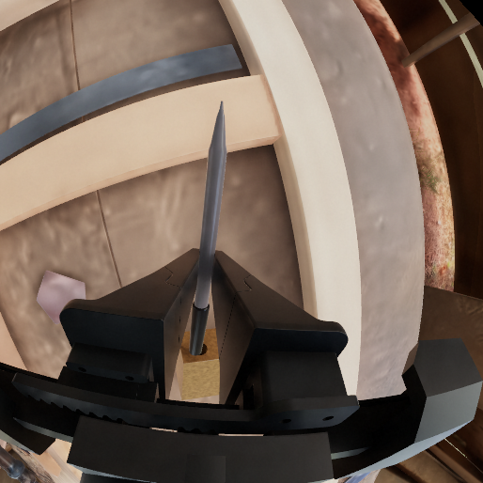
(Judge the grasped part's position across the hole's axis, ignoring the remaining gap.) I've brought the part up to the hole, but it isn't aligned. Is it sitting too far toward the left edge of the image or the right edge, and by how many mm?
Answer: The left edge, 2 mm
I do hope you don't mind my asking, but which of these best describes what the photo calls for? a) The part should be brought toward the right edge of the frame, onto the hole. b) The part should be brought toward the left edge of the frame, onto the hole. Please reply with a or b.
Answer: a
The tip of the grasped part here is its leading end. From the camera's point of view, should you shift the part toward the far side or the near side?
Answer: The far side
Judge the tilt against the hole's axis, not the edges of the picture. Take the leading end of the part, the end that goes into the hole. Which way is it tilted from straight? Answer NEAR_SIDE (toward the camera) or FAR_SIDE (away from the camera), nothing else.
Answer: FAR_SIDE
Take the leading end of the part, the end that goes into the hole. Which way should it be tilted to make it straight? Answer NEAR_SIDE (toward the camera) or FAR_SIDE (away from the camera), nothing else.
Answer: NEAR_SIDE
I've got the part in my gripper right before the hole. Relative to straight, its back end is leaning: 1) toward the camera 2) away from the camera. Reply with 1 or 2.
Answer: 1
